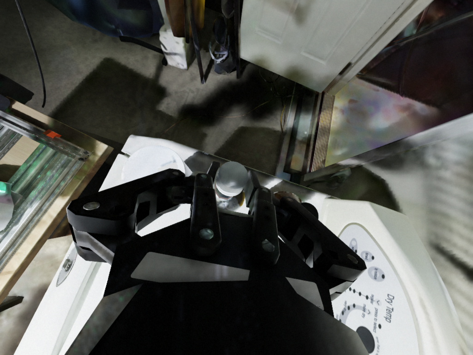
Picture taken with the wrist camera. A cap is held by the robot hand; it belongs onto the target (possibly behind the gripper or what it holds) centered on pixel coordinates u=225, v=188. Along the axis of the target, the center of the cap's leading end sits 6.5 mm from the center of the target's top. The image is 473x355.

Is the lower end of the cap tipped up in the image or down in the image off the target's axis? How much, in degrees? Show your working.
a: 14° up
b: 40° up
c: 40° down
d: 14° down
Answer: Lower end at [230, 182]
20 mm back along its center line: [234, 174]
If it were straight, that would be at [231, 179]
The difference has a component of 5.1 px up in the image
At about 1.03 px/mm, that's 5.1 / 1.03 = 5.0 mm
Its upper end leans asin(5.0 / 20) = 14° that way, so its lower end points down in the image
Answer: d
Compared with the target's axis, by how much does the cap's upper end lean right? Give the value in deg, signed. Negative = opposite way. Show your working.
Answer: Lower end at [230, 182]
20 mm back along its center line: [234, 174]
If it were straight, that would be at [231, 179]
The difference has a component of 2.5 px right
At about 1.05 px/mm, that's 2.5 / 1.05 = 2.4 mm
Its upper end leans asin(2.4 / 20) = 7° that way, so its lower end points left
Answer: +7
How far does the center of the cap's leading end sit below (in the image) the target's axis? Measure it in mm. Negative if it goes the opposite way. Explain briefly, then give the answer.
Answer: Lower end at [230, 182], target at [225, 188]
Gap along the axis ≈ 6.5 mm
Pushed straight on, it lands at [229, 183]
Its miss has a component of 4.6 px up in the image
Scale that way ≈ 0.89 px/mm
Offset = 4.6 / 0.89 = 5.2 mm
Answer: -5.2
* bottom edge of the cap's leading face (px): [230, 196]
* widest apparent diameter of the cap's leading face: 29 px
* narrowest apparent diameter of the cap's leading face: 26 px
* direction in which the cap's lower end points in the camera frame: [-0.23, 0.42, 0.88]
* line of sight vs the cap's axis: 26°
